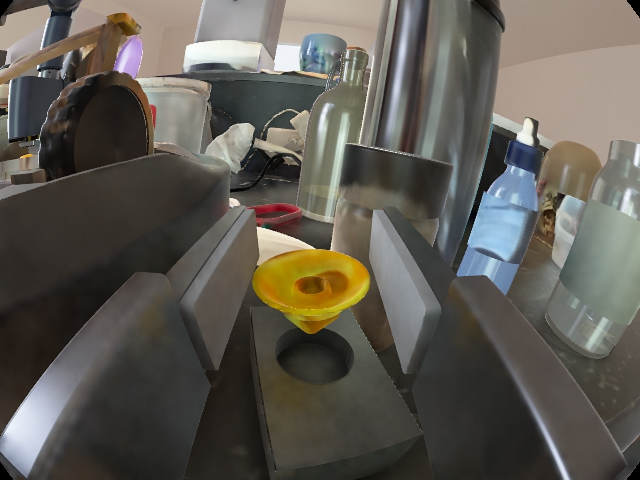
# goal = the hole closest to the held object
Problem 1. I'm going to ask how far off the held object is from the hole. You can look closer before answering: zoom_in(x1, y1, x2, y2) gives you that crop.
zoom_in(180, 250, 380, 450)
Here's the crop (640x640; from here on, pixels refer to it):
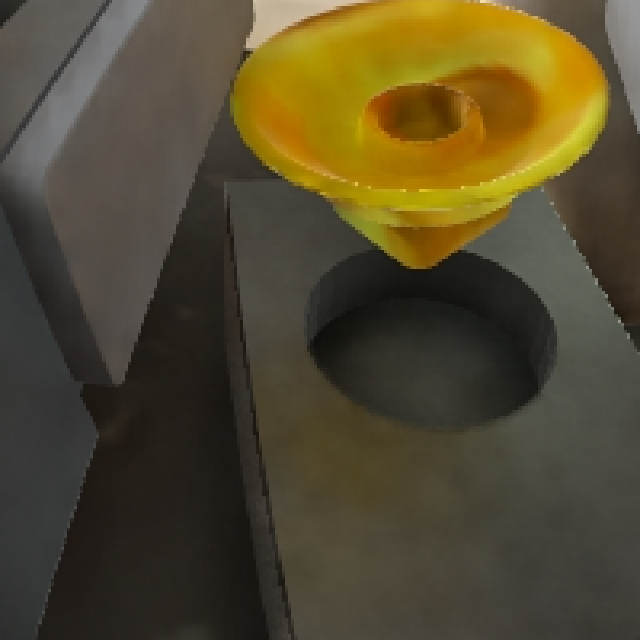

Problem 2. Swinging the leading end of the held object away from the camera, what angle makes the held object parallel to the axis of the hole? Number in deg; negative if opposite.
-2

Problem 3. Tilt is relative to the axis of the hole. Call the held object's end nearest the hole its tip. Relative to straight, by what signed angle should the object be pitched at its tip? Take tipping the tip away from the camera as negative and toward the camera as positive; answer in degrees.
+2°

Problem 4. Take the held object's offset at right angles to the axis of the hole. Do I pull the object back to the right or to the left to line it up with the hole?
right

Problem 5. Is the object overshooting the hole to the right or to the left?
left

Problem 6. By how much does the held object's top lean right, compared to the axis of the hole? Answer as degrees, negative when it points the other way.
-8

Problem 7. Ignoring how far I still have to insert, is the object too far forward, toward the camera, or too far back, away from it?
It's too far back.

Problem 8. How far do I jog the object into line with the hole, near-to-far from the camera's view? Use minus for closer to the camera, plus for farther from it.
-3.4 mm
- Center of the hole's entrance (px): (432, 326)
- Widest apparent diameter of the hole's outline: 256 px
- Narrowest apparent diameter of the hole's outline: 181 px
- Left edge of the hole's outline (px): (306, 302)
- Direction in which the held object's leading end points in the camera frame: [-0.01, 0.91, 0.41]
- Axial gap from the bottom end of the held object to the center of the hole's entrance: 14.2 mm
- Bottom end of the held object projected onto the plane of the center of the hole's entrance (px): (406, 301)
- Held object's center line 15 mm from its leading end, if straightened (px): (441, 95)
